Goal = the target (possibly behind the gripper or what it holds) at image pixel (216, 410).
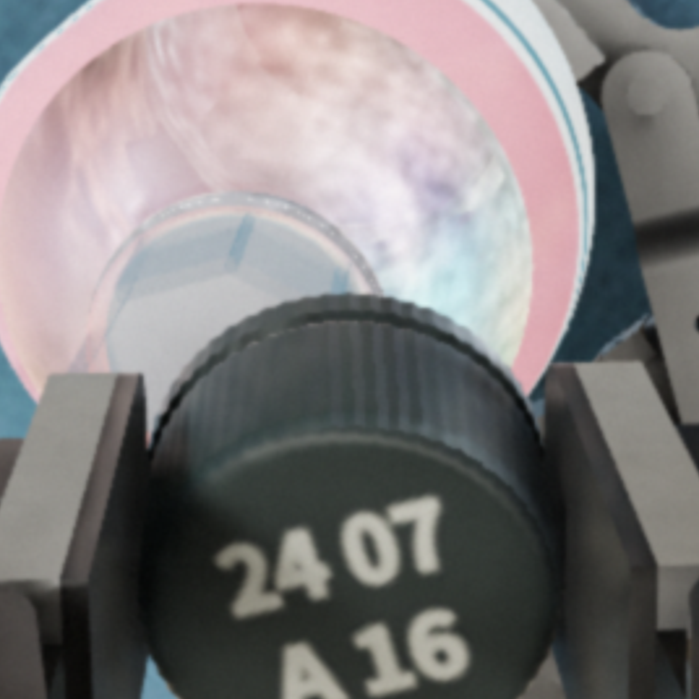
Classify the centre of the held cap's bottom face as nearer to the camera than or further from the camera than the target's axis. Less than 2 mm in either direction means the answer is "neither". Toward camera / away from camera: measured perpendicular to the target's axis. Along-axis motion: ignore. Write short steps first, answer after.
Leading end at (345, 469), target at (216, 410)
Gap along the axis ≈ 4.6 mm
Pushed straight on, it lands at (348, 446)
Its miss has a component of 6.3 px further from the camera
Scale that way ≈ 11.63 px/mm
Offset = 6.3 / 11.63 = 0.5 mm
=> neither

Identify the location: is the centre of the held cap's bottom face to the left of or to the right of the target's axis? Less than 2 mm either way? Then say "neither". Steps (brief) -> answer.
Leading end at (345, 469), target at (216, 410)
Gap along the axis ≈ 4.6 mm
Pushed straight on, it lands at (348, 446)
Its miss has a component of 136.8 px to the right
Scale that way ≈ 12.39 px/mm
Offset = 136.8 / 12.39 = 11.0 mm
=> Right

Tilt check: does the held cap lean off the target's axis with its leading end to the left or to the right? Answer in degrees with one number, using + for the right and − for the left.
-6

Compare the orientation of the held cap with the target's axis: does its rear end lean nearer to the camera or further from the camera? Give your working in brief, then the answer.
If it were straight, the held cap would be seen about 23° from end-on
It's seen about 31° from end-on
Its rear end leans 31 - 23 = 8° further from the camera, so its leading end points nearer to the camera
=> Further

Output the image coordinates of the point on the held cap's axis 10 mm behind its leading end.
(348, 541)

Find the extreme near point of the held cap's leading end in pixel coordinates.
(390, 294)

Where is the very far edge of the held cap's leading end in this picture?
(303, 632)

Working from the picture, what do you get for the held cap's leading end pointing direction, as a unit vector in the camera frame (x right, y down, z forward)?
[-0.03, -0.35, 0.94]

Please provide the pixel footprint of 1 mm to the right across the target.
12.4

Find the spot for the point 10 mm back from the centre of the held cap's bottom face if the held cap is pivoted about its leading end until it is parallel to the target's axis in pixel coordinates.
(338, 523)

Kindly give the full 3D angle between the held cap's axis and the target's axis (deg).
10 degrees
